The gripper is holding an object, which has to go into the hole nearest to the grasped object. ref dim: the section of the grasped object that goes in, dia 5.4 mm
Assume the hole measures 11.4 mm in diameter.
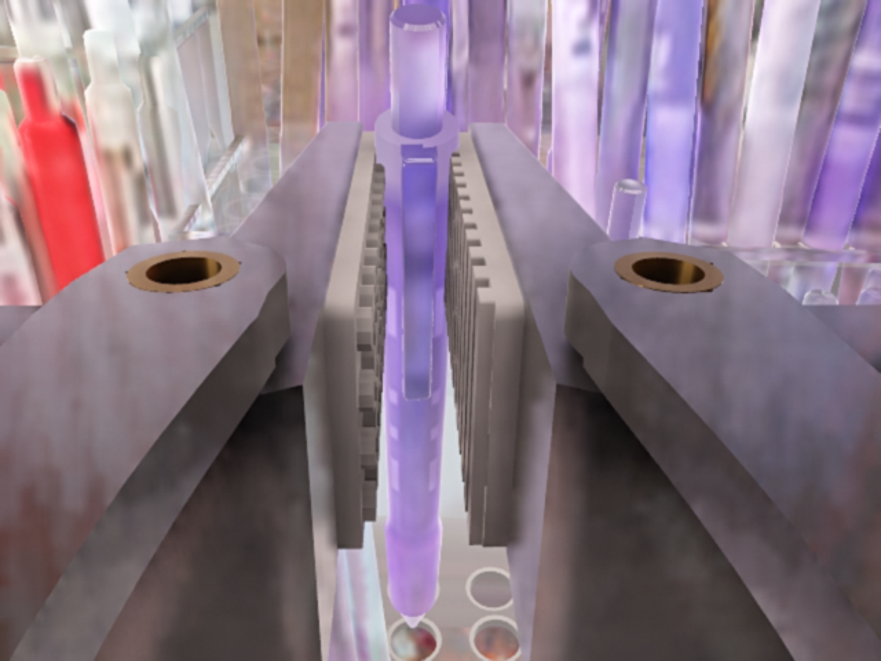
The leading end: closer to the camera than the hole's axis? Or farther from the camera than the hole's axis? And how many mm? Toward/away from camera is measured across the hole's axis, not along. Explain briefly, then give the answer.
Leading end at (412, 625), hole at (413, 639)
Gap along the axis ≈ 10.2 mm
Pushed straight in, it lands at (412, 651)
Its miss has a component of 11.5 px closer to the camera
Scale that way ≈ 3.66 px/mm
Offset = 11.5 / 3.66 = 3.1 mm
So: Closer, 3.1 mm

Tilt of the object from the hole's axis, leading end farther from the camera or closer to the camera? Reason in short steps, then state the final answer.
If it were straight, the object would be seen about 35° from end-on
It's seen about 24° from end-on
Its top leans 35 - 24 = 11° closer to the camera, so its leading end points farther from the camera
So: Farther
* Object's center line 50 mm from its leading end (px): (413, 511)
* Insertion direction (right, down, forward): [-0.02, 0.83, 0.56]
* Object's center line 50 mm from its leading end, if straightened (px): (414, 471)
